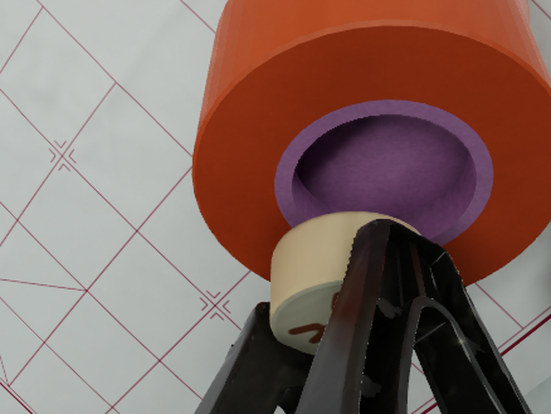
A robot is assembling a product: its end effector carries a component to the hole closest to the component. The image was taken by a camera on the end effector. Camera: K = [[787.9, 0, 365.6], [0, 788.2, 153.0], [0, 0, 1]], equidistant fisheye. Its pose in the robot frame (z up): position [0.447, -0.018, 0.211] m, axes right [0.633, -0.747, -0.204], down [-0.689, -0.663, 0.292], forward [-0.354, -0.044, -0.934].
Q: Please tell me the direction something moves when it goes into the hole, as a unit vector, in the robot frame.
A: [0.15, 0.44, -0.89]
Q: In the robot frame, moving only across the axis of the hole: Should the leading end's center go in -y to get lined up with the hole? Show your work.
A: Move right ≈ 5.8 mm, along [0.68, -0.70, -0.23]
Move away from the camera ≈ -11.5 mm, along [-0.72, -0.57, -0.40]
y: 5.8 × -0.7 + -11.5 × -0.57 = 2.5 mm
So: no
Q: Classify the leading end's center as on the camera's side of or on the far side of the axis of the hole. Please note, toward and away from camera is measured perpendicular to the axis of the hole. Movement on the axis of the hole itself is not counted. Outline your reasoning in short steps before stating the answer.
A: Leading end at [351, 257], hole at [384, 187]
Gap along the axis ≈ 3.2 mm
Pushed straight in, it lands at [350, 242]
Its miss has a component of 52.4 px away from the camera
Scale that way ≈ 4.57 px/mm
Offset = 52.4 / 4.57 = 11.5 mm
So: far side
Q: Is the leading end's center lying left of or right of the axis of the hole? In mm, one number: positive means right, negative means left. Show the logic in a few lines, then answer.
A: Leading end at [351, 257], hole at [384, 187]
Gap along the axis ≈ 3.2 mm
Pushed straight in, it lands at [350, 242]
Its miss has a component of 38.1 px left
Scale that way ≈ 6.52 px/mm
Offset = 38.1 / 6.52 = 5.8 mm
So: -5.8
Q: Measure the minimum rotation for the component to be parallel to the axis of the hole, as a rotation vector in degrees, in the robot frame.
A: [-4, 4, 2]
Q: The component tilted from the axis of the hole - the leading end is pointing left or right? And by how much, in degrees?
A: 0°
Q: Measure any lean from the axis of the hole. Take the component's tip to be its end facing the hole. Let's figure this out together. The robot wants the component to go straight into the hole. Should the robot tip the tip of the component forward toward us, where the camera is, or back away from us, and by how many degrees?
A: Back away from us, 6 degrees.
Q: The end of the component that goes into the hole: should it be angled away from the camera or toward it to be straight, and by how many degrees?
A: Away from the camera, 6°
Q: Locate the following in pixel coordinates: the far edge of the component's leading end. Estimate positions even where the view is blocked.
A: [355, 300]
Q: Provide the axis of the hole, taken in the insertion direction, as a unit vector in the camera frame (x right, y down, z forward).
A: [-0.05, -0.65, 0.76]
